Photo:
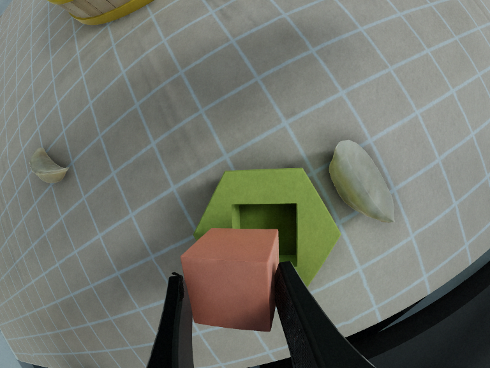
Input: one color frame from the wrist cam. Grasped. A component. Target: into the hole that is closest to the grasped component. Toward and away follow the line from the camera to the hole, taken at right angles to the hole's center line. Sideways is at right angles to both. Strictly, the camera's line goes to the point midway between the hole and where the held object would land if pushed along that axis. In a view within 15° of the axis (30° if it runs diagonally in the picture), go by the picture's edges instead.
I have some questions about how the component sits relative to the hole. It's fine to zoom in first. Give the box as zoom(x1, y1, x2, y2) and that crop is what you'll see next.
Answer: zoom(170, 170, 320, 320)
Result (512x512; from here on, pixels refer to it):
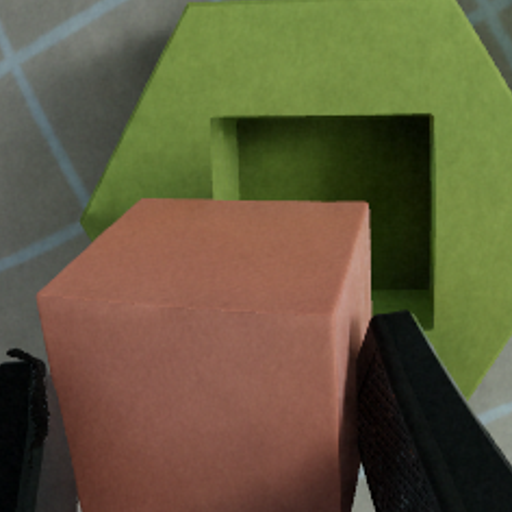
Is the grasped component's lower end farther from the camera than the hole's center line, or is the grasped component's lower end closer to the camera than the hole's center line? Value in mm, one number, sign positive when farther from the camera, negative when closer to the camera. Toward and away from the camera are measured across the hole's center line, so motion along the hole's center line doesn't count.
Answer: 13.2
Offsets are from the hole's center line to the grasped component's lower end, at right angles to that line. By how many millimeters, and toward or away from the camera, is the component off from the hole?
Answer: 13.2 mm away from the camera.
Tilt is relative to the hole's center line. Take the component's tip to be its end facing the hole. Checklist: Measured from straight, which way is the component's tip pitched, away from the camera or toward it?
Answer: The tip is pitched 8° toward the camera.
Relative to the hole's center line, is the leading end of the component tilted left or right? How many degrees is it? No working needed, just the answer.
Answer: 0°
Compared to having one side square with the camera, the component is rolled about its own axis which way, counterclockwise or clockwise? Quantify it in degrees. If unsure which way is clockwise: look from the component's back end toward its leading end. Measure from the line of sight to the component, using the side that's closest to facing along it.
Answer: Counterclockwise, 28°
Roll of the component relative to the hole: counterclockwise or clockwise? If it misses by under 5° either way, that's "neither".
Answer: neither
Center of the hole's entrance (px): (323, 226)
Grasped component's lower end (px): (259, 305)
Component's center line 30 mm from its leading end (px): (202, 414)
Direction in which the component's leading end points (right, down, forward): [0.23, -0.16, 0.96]
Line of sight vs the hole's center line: 15°
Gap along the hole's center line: 8.9 mm
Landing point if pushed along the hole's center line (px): (268, 287)
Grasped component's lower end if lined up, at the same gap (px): (317, 241)
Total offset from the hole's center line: 13.8 mm
